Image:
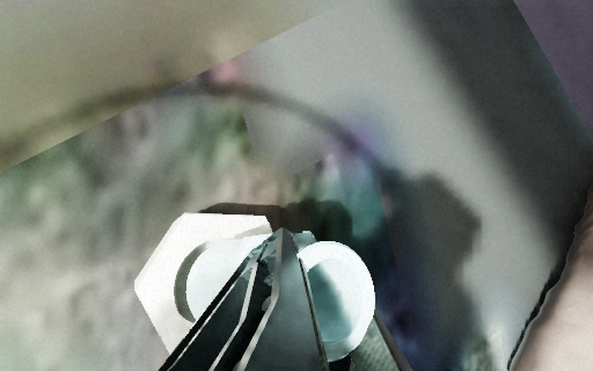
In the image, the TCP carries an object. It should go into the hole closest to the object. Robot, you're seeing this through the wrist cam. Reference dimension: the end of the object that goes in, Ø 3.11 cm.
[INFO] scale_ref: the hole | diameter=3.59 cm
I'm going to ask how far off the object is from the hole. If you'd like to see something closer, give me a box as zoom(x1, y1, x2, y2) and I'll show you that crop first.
zoom(80, 81, 370, 371)
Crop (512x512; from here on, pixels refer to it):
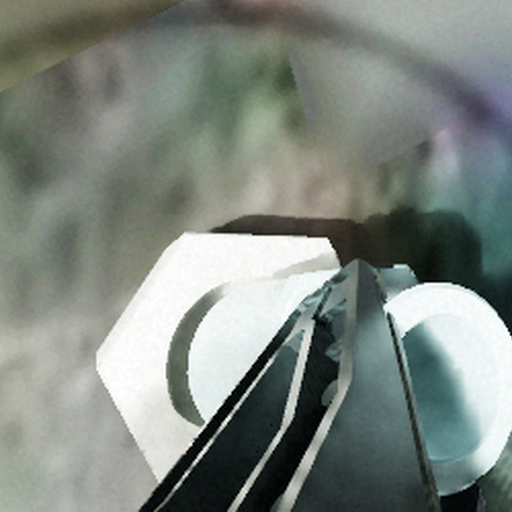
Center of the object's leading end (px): (267, 362)
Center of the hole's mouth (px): (255, 363)
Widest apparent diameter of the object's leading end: 165 px
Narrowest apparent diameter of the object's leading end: 148 px
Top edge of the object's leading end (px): (268, 282)
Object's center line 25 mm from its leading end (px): (321, 369)
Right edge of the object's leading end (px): (338, 359)
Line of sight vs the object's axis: 21°
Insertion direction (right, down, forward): [-0.38, 0.16, 0.91]
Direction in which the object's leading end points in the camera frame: [-0.50, 0.17, 0.85]
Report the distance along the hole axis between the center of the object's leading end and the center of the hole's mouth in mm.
Unclear from nearly end-on: about 0 to 13 mm. A side view would settle it.
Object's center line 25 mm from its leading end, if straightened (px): (301, 374)
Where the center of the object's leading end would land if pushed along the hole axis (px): (257, 359)
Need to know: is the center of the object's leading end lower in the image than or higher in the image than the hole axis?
Higher
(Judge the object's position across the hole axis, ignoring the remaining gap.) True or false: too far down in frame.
False
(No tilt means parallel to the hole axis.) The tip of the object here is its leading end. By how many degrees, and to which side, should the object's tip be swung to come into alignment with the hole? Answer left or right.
8 degrees, right
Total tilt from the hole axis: 8°
